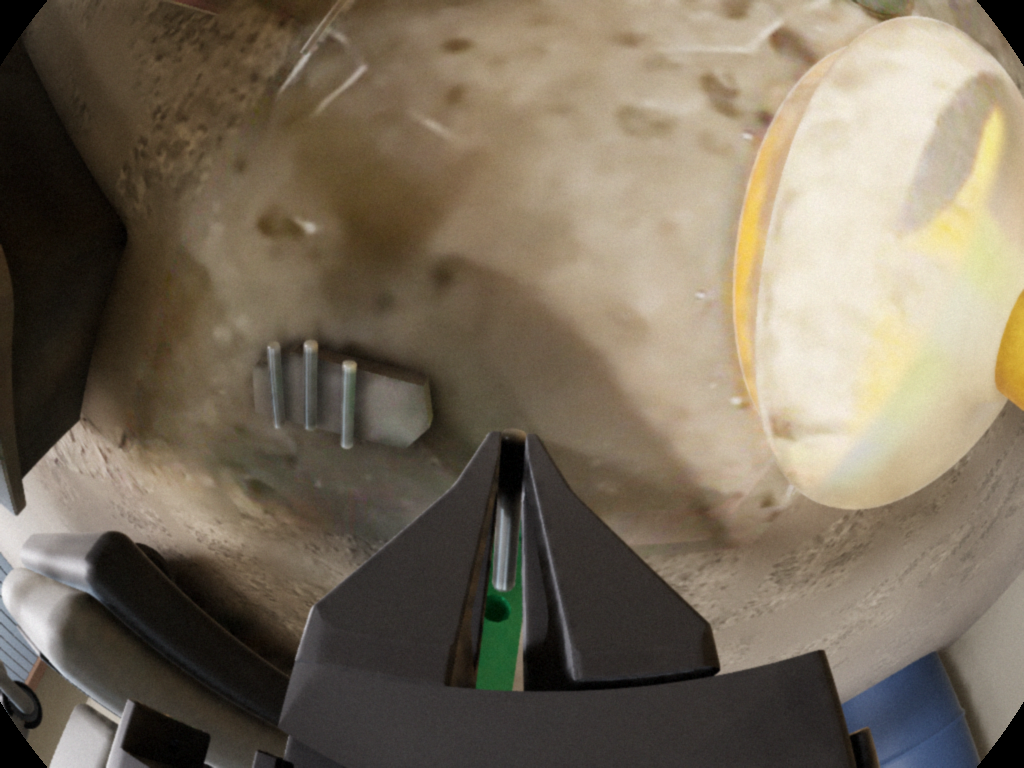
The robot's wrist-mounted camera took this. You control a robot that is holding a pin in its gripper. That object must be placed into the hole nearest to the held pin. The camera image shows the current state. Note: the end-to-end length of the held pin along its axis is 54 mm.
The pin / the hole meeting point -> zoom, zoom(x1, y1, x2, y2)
zoom(440, 500, 600, 660)
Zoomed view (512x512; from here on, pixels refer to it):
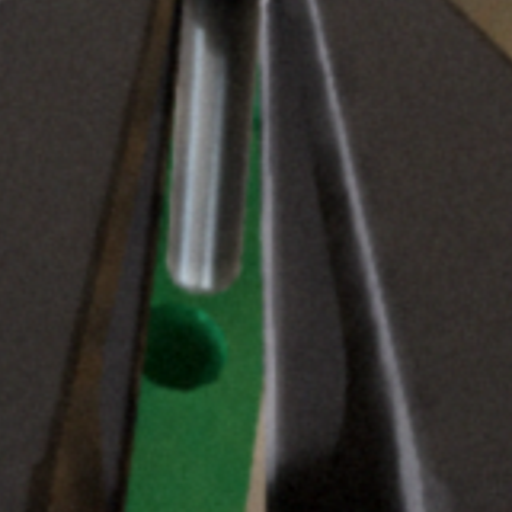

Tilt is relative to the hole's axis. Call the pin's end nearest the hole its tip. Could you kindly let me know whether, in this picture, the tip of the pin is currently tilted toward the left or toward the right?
The tip is tilted toward the right.

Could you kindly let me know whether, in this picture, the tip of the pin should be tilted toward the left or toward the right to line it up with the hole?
The tip should be tilted toward the left.

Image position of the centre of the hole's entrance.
(177,346)

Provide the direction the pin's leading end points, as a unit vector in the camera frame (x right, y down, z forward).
[-0.06, 0.98, 0.17]

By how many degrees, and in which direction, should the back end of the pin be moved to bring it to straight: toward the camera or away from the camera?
16°, toward the camera

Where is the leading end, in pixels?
(202,279)

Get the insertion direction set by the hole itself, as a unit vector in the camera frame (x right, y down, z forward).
[-0.24, 0.84, 0.49]

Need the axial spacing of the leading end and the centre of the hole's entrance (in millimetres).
15 mm

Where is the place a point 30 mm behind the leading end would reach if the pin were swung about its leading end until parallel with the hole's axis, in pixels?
(279,103)
